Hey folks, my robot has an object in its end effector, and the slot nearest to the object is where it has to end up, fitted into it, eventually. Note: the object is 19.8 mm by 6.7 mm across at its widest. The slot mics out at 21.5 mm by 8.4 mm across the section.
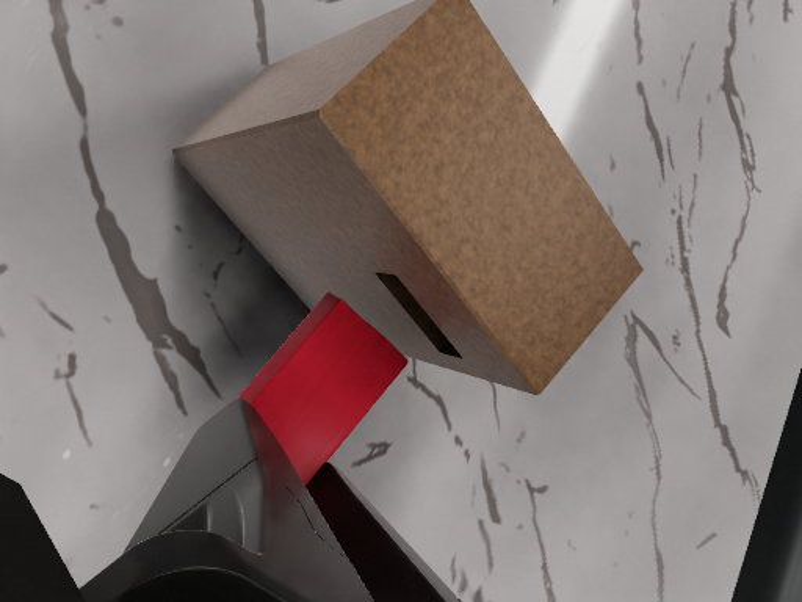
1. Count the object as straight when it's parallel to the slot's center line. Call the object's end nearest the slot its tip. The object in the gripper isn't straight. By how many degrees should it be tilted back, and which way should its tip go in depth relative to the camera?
10°, tip away from the camera
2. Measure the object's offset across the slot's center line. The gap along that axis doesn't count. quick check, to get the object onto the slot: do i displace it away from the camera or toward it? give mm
toward the camera, 4.7 mm
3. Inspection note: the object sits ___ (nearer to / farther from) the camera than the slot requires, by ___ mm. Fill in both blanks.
Farther from, 4.7 mm
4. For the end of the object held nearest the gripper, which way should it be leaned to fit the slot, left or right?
left
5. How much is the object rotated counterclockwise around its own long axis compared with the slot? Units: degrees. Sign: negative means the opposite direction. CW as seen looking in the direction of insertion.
-4
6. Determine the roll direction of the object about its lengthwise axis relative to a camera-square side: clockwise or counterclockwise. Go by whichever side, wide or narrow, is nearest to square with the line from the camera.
clockwise
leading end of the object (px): (370, 325)
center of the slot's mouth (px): (418, 315)
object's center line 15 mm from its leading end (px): (318, 388)
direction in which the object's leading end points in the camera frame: [0.63, -0.76, 0.12]
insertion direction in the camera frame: [0.66, -0.70, 0.29]
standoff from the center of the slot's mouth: 6.5 mm
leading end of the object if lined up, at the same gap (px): (395, 340)
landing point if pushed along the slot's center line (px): (393, 301)
